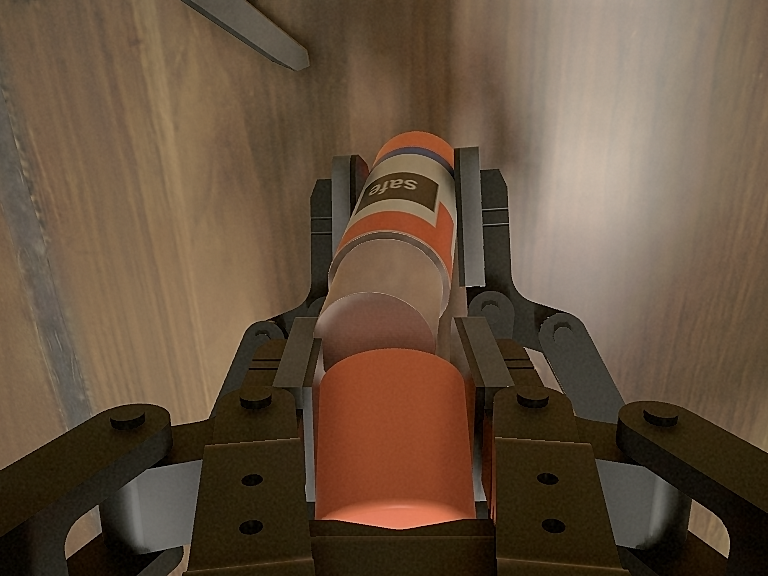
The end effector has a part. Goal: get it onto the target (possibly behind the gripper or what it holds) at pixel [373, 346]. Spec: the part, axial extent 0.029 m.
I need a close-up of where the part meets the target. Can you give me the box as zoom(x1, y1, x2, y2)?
zoom(230, 130, 640, 540)
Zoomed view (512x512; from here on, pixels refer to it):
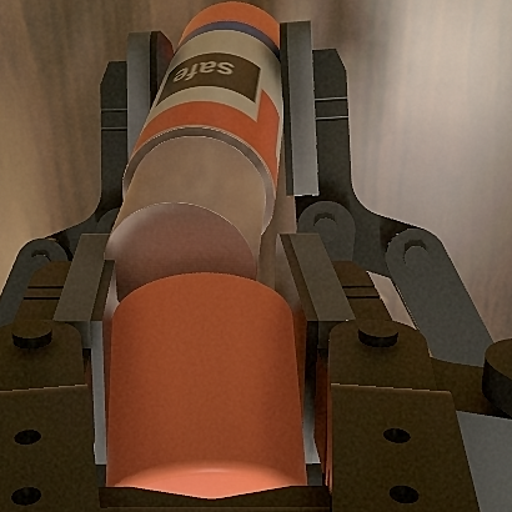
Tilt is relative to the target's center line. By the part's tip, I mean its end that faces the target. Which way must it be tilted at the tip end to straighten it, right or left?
right
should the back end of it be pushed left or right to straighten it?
left
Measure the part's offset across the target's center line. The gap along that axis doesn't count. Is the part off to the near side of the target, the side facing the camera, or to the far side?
far
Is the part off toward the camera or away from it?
away
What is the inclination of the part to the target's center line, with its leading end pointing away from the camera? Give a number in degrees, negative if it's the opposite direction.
-21
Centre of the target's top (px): [179, 270]
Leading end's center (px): [202, 323]
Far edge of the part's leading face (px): [185, 367]
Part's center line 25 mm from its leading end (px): [206, 485]
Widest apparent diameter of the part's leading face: 180 px
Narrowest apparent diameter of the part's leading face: 95 px
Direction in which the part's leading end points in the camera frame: [-0.01, -0.77, 0.63]
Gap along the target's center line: 0.0065 m
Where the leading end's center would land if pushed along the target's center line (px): [207, 299]
